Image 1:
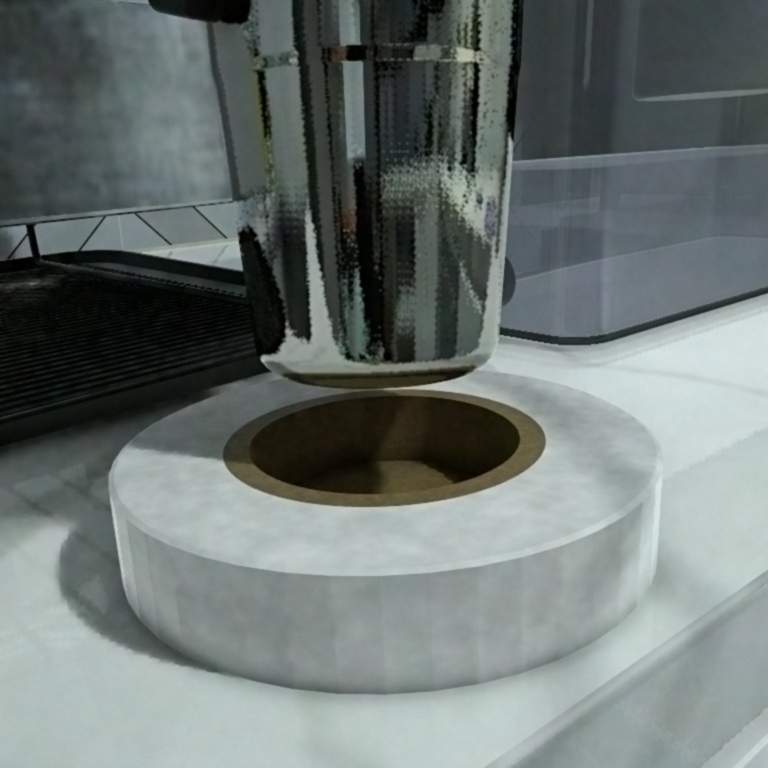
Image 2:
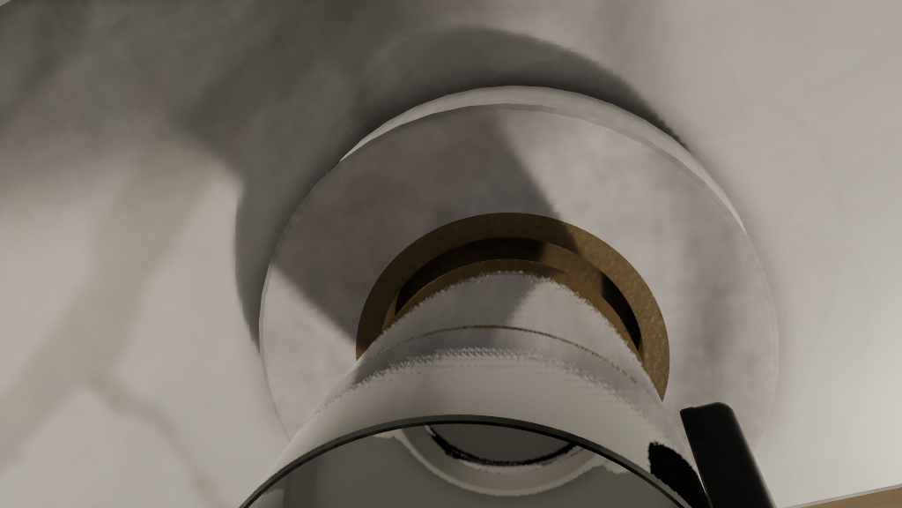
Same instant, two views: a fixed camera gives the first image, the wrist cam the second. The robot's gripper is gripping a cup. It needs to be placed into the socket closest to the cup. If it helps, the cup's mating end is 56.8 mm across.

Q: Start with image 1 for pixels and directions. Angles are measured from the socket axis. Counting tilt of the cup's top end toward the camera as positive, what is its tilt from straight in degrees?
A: -5°
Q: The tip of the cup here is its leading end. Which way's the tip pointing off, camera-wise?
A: Toward the camera.
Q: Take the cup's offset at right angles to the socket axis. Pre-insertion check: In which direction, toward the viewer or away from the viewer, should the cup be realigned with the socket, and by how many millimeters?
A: Toward the viewer, 4.6 mm
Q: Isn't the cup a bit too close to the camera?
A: No
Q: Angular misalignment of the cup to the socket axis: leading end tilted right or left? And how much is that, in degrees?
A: 1 deg left
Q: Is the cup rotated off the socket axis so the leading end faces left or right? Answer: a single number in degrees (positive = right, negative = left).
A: -1
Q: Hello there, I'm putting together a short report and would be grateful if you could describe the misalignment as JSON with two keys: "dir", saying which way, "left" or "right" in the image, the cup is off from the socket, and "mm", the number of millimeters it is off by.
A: {"dir": "left", "mm": 0.7}
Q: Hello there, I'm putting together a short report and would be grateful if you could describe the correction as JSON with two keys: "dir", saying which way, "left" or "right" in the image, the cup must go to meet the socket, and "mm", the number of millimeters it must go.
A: {"dir": "right", "mm": 0.7}
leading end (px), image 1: [378, 369]
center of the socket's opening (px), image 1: [384, 437]
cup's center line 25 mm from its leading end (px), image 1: [375, 257]
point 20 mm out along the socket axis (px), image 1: [380, 351]
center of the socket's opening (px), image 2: [509, 362]
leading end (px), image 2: [507, 373]
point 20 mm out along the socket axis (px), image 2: [501, 404]
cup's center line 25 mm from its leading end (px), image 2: [501, 424]
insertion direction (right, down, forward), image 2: [0.14, -0.33, 0.93]
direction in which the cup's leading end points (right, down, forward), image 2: [0.10, -0.27, 0.96]
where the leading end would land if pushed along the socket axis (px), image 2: [513, 344]
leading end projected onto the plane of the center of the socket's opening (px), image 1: [381, 430]
